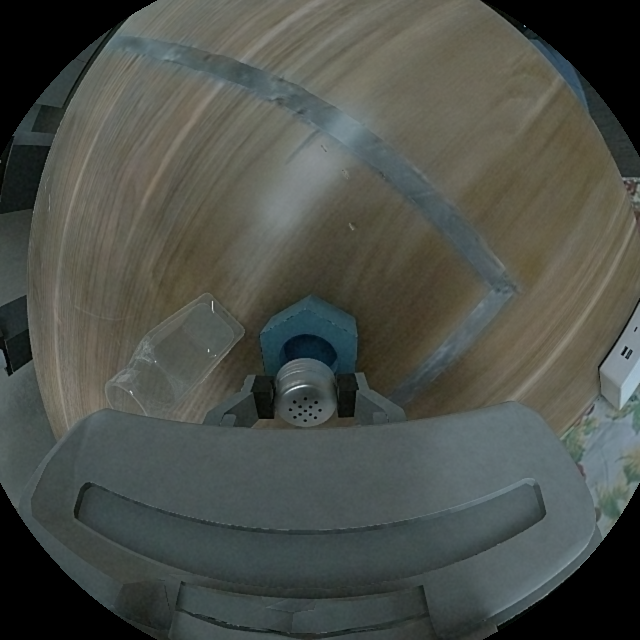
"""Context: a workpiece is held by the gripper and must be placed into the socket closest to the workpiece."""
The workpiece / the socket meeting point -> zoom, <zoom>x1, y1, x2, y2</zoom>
<zoom>250, 310, 370, 430</zoom>
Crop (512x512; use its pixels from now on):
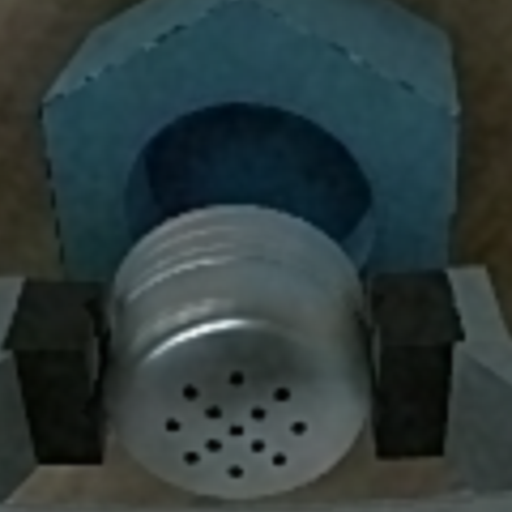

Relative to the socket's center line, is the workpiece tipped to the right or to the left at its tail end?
right

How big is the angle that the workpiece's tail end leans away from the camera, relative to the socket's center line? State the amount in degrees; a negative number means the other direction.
-2

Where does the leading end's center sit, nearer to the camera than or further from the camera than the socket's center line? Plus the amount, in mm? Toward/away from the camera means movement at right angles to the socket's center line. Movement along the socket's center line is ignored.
9 mm further

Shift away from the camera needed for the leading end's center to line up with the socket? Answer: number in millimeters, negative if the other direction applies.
-9
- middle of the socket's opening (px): (248, 217)
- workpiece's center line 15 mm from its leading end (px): (236, 388)
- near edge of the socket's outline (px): (273, 106)
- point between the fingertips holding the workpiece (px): (238, 313)
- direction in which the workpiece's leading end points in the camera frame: [-0.04, -0.36, 0.93]
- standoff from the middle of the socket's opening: 10 mm
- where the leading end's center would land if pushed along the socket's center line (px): (247, 271)
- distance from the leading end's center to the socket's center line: 9 mm
